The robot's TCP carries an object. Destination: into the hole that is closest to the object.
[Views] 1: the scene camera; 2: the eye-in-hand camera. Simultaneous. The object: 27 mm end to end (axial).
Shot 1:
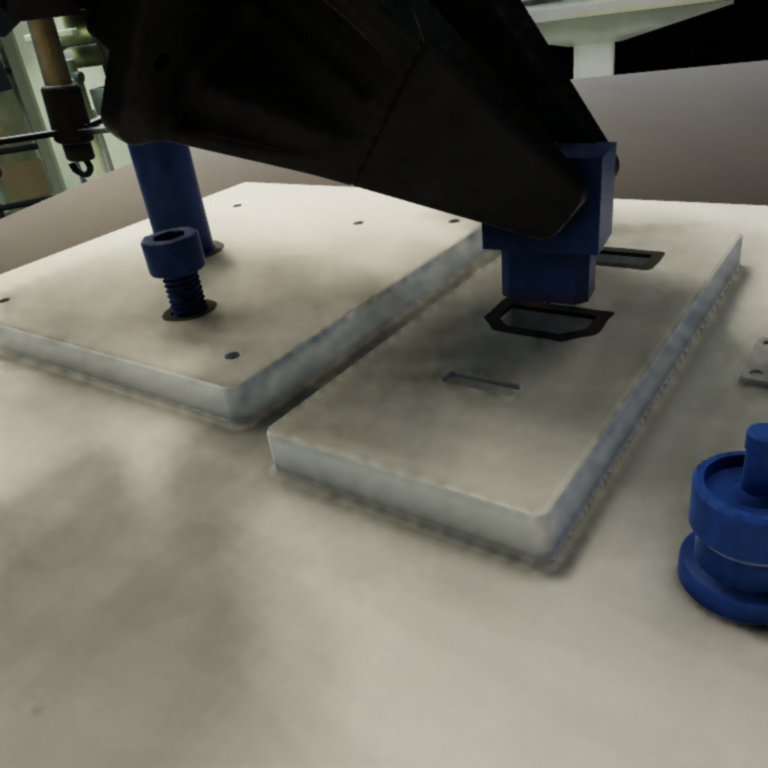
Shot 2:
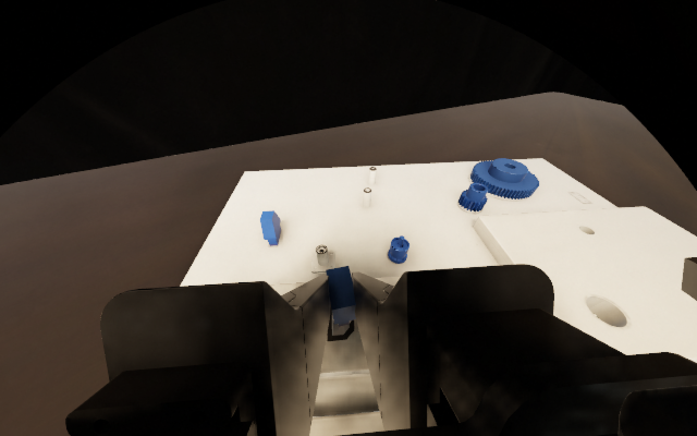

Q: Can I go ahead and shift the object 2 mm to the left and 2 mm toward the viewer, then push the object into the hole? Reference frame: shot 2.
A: Yes. It's already straight, so go ahead.
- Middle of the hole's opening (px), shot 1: (543, 319)
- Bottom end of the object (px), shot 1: (546, 294)
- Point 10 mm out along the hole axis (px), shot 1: (542, 271)
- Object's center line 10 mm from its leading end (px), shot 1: (547, 243)
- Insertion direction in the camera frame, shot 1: [0.12, 0.87, 0.48]
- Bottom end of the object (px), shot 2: (343, 309)
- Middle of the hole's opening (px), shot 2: (340, 317)
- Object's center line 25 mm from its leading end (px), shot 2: (341, 287)
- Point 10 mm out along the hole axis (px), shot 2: (339, 310)
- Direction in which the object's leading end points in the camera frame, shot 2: [0.02, 0.73, 0.68]
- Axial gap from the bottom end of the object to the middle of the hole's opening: 6 mm
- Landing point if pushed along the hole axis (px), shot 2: (343, 314)
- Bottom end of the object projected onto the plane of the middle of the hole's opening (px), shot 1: (547, 324)
